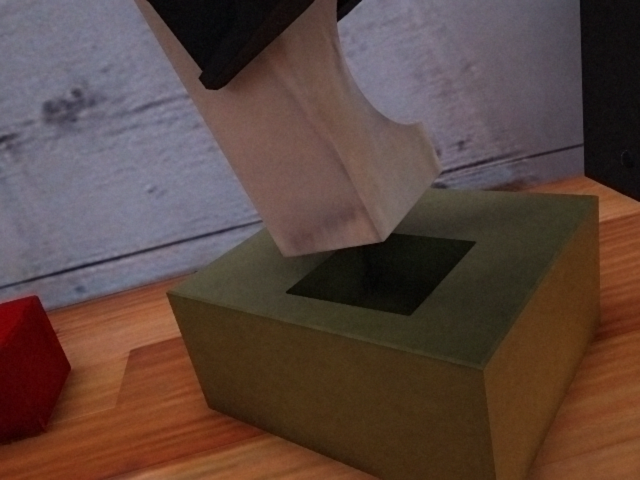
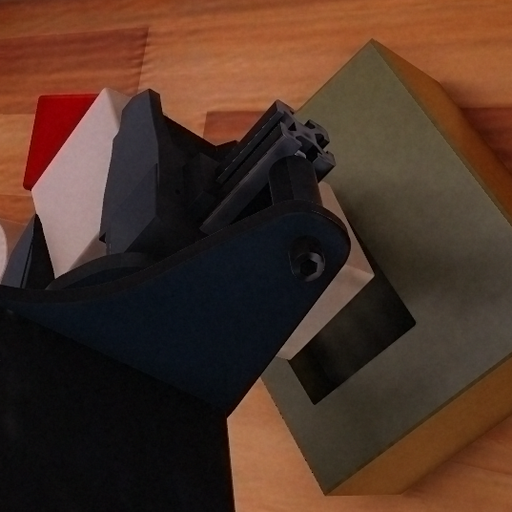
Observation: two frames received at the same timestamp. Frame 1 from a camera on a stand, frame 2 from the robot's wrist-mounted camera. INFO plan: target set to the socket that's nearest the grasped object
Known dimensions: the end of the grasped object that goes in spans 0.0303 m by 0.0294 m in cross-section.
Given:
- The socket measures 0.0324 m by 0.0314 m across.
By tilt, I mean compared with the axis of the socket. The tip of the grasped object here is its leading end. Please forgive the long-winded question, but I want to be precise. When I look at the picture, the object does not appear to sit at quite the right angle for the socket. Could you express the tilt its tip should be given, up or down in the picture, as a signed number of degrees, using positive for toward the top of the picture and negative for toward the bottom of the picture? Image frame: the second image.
+2.8°
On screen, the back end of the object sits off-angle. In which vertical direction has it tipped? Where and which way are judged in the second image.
Up
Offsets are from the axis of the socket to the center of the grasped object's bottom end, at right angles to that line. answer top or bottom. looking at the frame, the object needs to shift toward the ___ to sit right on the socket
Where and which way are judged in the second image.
bottom
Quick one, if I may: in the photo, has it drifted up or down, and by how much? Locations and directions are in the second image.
Up, 8 mm
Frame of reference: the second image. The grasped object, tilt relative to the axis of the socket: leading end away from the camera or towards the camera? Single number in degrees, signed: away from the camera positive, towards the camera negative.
-15.6
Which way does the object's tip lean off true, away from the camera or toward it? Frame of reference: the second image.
Toward
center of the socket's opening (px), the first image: (381, 267)
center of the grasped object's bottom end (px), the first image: (364, 215)
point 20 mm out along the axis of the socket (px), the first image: (365, 184)
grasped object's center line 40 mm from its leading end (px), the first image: (278, 53)
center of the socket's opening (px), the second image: (329, 311)
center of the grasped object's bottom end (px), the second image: (310, 272)
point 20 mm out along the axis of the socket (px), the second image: (282, 300)
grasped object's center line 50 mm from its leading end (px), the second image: (130, 210)
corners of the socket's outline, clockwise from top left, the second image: (252, 301), (346, 217), (417, 323), (312, 407)
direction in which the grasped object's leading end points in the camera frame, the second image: [0.79, 0.27, 0.55]
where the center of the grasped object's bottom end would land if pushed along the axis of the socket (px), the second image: (332, 279)
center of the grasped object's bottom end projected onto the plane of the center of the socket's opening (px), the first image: (371, 253)
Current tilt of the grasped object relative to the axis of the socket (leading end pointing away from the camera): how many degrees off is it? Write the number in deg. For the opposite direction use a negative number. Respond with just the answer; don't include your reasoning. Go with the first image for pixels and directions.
-2.2
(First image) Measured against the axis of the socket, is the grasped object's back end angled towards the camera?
no
